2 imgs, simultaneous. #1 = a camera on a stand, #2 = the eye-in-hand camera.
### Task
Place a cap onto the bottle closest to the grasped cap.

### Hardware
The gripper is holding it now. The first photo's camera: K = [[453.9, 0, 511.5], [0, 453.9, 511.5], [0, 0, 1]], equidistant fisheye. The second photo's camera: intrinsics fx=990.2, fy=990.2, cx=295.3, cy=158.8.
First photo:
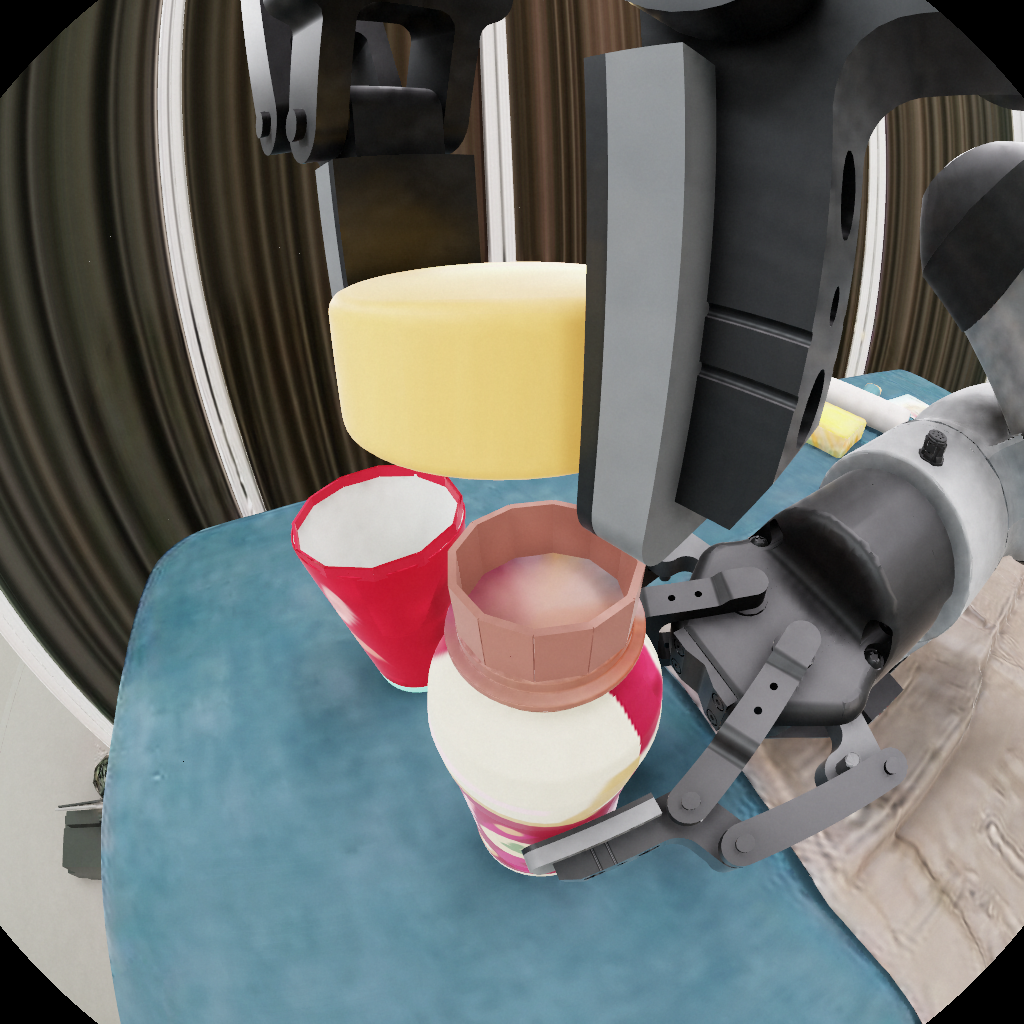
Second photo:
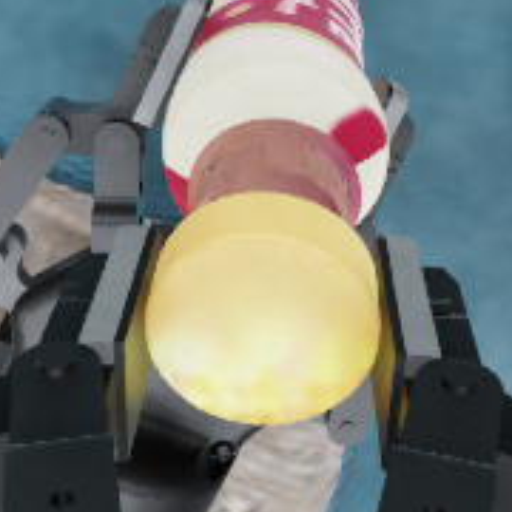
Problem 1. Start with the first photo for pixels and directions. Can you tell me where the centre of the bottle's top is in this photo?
(546, 555)
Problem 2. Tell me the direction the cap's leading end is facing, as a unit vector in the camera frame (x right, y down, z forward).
[0.00, 0.82, 0.57]
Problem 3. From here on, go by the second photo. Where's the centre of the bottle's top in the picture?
(272, 236)
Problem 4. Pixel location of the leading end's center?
(268, 280)
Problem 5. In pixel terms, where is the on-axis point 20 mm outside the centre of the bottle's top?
(269, 289)
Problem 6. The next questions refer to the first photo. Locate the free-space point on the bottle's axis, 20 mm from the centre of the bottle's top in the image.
(546, 448)
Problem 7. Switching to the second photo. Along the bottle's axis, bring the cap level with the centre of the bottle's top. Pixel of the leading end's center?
(272, 204)
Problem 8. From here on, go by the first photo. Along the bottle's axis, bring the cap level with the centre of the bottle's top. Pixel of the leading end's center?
(513, 579)
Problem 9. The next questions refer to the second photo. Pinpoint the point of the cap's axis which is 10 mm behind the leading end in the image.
(266, 314)
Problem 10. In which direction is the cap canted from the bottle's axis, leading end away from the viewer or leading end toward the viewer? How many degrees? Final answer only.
3 degrees toward
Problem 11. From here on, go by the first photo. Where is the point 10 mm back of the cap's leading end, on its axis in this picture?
(503, 326)
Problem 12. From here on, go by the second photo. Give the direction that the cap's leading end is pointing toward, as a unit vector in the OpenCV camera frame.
[0.01, -0.47, 0.88]
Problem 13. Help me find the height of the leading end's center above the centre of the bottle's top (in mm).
29
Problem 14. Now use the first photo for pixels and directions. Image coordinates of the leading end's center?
(504, 408)
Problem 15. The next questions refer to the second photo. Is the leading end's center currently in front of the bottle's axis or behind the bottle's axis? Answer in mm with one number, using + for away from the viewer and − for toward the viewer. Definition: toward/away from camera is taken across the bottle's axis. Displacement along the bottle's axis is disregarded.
-8
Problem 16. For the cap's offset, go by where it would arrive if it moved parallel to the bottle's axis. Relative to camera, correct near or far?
Far
